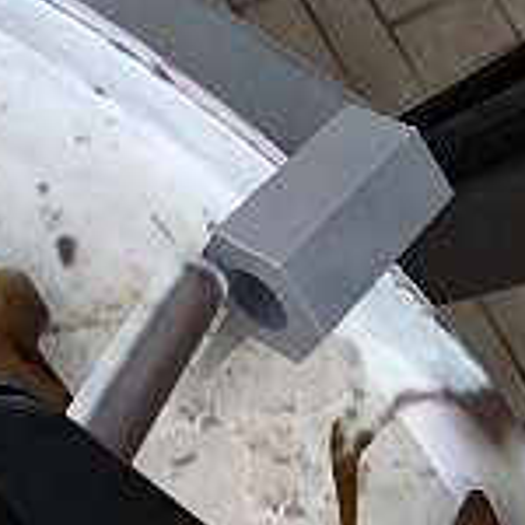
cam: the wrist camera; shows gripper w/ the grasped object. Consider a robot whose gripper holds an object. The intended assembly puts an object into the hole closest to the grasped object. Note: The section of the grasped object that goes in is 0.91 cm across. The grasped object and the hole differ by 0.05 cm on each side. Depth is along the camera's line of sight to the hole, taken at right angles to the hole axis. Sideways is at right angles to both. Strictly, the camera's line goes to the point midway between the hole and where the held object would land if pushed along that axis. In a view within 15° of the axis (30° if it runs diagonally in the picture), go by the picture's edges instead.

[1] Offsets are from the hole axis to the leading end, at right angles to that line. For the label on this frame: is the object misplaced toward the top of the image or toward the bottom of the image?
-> Top

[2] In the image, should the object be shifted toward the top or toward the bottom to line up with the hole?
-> Toward the bottom

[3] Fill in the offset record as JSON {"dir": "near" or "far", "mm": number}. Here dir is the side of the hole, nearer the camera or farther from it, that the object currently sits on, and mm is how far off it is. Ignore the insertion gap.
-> {"dir": "far", "mm": 2.7}

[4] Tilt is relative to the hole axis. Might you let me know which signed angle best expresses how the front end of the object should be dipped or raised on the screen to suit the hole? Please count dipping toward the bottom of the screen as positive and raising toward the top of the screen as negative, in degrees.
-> +13°
